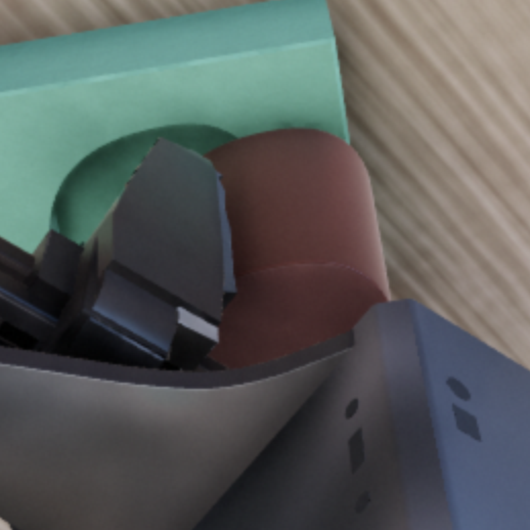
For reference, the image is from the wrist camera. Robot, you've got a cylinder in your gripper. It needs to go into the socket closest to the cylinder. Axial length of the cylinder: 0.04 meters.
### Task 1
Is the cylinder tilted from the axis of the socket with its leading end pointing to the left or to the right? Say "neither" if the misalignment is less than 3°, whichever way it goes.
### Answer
neither

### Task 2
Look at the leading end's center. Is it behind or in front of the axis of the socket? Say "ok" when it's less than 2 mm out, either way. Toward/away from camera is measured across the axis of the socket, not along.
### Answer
ok

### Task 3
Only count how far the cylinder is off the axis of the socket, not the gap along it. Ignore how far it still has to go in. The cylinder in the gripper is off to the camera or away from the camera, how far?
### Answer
To the camera, 1 mm.

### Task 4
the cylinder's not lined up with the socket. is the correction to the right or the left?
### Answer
to the left

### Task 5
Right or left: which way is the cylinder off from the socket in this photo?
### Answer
It's off to the right.

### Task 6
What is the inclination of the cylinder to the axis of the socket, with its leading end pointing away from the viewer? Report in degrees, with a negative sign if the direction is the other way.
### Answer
1
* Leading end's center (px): (267, 232)
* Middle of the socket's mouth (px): (160, 234)
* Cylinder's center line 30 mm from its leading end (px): (276, 341)
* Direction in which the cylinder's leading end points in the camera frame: [-0.02, -0.45, 0.89]
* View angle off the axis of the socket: 31°
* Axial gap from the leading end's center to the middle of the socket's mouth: 2 mm
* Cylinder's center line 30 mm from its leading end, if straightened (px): (277, 342)
